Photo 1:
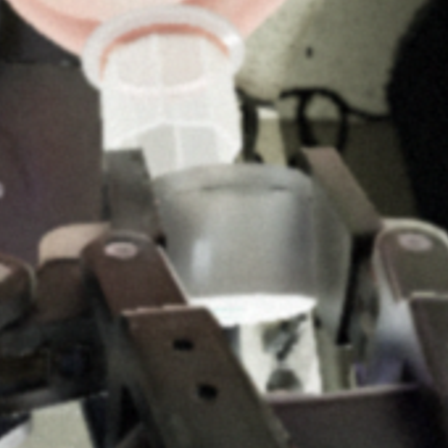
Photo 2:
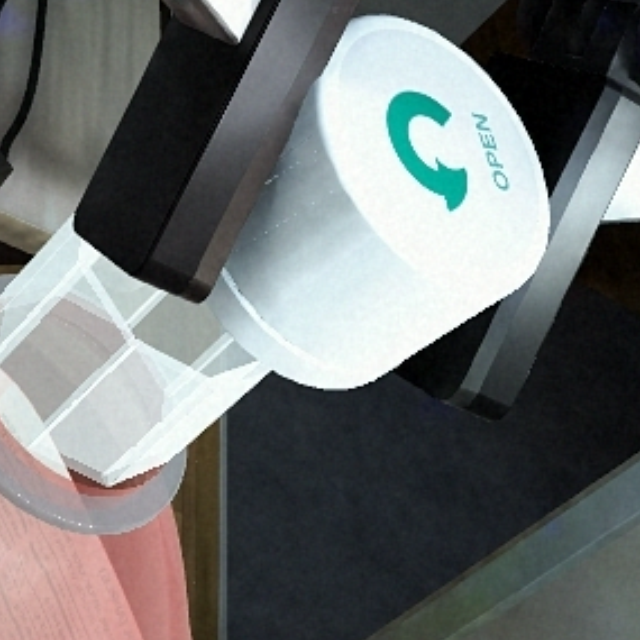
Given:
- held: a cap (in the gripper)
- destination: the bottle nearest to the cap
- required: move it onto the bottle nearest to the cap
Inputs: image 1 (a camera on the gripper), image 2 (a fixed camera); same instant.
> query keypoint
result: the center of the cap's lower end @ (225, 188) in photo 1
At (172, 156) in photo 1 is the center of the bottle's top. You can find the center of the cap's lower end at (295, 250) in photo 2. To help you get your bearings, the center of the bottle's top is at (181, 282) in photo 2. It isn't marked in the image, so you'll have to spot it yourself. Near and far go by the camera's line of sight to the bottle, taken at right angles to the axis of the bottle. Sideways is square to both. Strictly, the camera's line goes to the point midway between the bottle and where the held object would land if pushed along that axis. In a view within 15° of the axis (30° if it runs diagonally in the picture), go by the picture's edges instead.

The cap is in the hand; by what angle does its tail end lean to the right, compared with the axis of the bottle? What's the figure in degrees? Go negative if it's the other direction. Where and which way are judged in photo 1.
-2.9
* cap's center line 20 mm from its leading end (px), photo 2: (421, 161)
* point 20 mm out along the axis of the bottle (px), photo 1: (181, 253)

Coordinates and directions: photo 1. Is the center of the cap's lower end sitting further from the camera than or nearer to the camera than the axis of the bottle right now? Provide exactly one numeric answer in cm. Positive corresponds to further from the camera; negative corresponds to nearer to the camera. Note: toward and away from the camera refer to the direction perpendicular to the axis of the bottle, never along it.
-0.1

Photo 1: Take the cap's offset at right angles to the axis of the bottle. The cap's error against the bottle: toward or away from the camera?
Toward

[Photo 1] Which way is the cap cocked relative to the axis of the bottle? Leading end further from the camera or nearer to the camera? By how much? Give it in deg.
nearer, 10.3°
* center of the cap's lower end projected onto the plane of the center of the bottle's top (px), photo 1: (220, 148)
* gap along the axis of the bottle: 0.8 cm
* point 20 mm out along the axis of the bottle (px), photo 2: (299, 167)

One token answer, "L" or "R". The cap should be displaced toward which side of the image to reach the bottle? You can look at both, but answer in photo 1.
L

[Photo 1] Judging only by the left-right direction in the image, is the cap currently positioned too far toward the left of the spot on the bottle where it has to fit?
No
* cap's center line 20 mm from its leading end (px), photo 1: (232, 296)
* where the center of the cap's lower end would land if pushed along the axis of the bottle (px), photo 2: (246, 295)

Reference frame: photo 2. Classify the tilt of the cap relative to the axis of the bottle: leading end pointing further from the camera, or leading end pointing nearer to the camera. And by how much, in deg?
further, 9.3°
